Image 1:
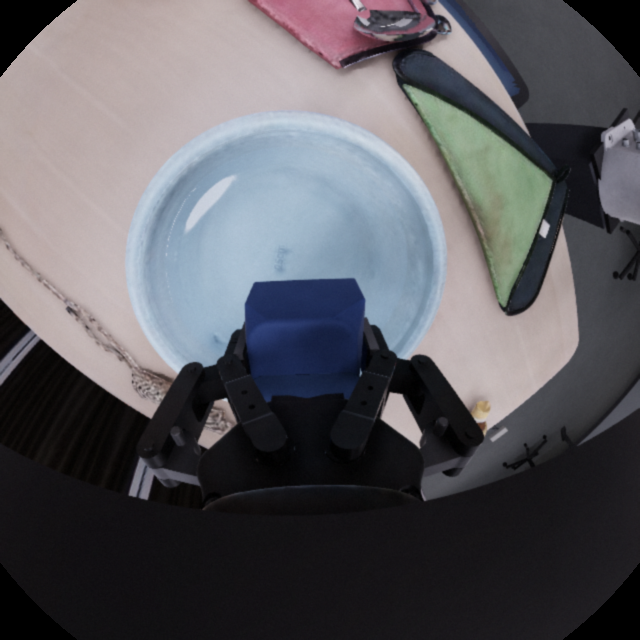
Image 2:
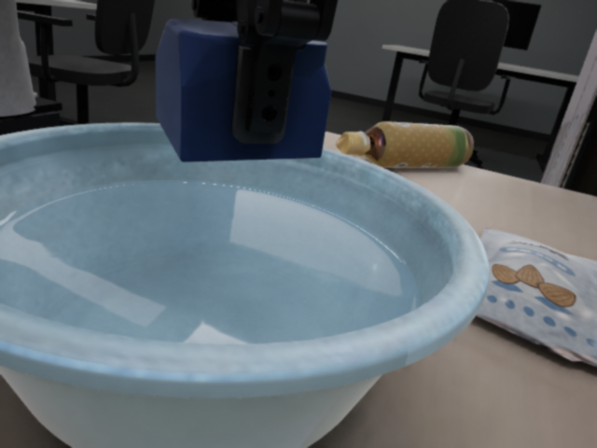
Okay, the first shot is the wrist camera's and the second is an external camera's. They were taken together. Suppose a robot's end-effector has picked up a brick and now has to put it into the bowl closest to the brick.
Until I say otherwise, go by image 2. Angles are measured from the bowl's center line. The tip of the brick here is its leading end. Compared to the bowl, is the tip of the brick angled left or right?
Right.

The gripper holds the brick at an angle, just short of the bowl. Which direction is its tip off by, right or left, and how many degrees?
Right, 2 degrees

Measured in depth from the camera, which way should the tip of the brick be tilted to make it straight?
Toward the camera

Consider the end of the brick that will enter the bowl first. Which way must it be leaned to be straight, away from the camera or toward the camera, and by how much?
Toward the camera, 4°

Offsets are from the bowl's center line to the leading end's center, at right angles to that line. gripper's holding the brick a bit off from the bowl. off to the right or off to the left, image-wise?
to the right

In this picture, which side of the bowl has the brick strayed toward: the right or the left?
It has strayed toward the right.

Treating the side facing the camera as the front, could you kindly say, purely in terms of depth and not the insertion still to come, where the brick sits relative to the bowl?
Behind it

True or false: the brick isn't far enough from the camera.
False

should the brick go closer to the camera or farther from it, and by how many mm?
closer to the camera, 15.2 mm
